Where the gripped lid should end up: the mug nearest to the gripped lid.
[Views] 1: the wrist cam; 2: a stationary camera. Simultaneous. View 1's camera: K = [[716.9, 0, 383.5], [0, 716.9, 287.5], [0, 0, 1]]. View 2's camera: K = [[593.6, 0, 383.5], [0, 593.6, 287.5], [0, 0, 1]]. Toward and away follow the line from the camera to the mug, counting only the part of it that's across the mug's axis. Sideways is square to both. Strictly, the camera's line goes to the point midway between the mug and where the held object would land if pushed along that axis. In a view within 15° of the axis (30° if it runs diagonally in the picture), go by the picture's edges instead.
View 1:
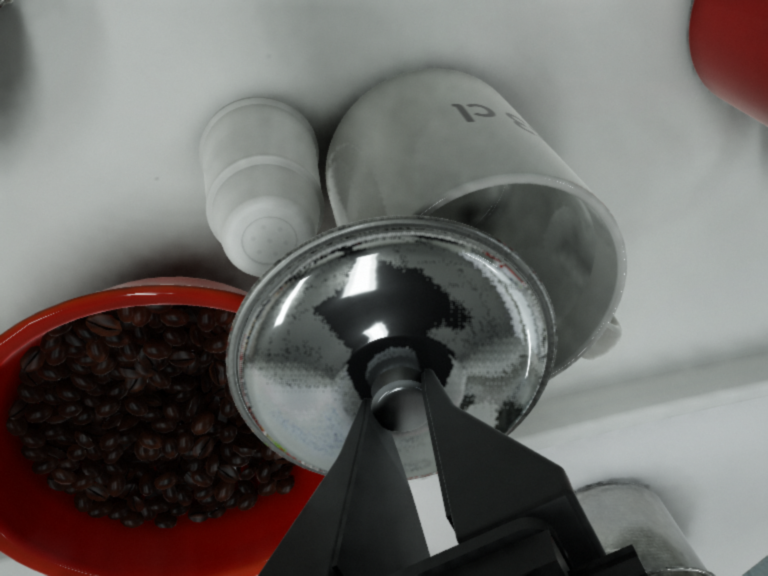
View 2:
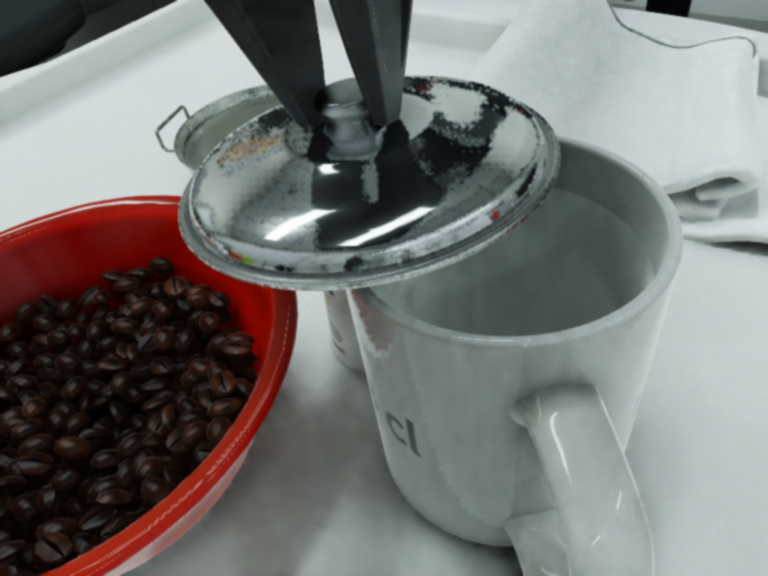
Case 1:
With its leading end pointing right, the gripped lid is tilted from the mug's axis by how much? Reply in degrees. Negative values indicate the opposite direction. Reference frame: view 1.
+4
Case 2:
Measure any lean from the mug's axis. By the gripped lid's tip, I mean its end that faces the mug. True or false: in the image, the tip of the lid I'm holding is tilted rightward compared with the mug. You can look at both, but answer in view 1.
True
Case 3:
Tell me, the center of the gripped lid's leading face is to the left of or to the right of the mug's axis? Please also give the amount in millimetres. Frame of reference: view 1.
left, 35.4 mm
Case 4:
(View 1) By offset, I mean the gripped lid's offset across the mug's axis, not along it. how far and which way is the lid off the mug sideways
35.4 mm left
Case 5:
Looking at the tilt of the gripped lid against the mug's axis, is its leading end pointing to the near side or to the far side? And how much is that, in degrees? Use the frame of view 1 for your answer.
far side, 2°
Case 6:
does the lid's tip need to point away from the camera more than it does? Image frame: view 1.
no
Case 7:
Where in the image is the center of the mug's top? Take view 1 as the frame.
[500, 300]
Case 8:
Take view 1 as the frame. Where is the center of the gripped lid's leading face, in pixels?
[394, 361]
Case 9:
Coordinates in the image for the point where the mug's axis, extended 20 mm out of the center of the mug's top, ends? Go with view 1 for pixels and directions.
[523, 340]
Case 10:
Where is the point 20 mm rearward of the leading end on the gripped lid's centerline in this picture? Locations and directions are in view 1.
[403, 408]
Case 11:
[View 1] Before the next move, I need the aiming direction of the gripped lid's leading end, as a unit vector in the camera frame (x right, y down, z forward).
[-0.11, -0.53, 0.84]
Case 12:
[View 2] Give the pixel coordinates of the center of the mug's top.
[502, 214]
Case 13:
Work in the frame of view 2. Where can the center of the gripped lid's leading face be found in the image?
[364, 169]
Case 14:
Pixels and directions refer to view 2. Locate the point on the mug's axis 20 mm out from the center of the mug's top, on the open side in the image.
[505, 141]
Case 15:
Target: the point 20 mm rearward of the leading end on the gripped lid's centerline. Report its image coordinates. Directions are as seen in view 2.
[348, 93]
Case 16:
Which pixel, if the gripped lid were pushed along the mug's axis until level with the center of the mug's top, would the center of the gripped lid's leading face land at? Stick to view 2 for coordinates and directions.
[369, 194]
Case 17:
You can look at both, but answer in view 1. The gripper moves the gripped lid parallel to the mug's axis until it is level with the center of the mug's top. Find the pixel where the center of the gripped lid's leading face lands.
[389, 345]
